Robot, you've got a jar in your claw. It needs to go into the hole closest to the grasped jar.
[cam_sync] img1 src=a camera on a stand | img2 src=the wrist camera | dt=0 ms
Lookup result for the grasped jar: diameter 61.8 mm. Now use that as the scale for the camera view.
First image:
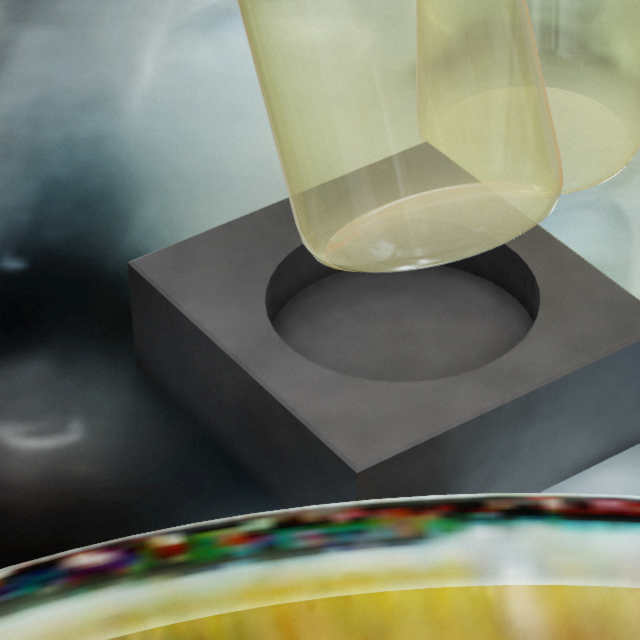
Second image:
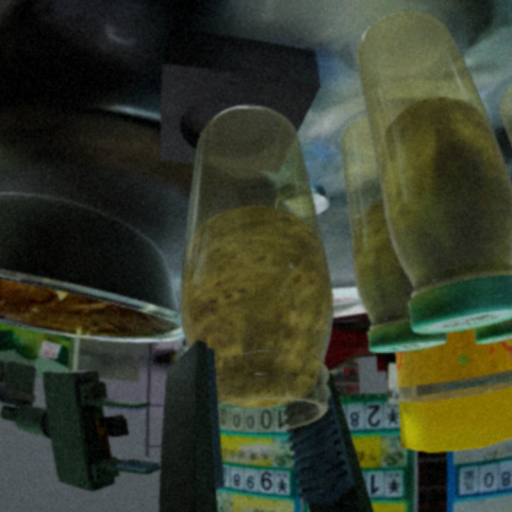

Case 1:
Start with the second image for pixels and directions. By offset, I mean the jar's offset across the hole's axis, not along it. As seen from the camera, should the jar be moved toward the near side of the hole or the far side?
far
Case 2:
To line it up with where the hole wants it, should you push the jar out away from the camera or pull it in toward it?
Push out
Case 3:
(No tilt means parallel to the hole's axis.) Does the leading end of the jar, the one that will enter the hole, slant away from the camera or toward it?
away
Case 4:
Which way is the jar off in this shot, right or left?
It's off to the right.
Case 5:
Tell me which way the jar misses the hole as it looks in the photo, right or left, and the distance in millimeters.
Right, 12 millimeters
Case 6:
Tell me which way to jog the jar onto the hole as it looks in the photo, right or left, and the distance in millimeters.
Left, 12 millimeters
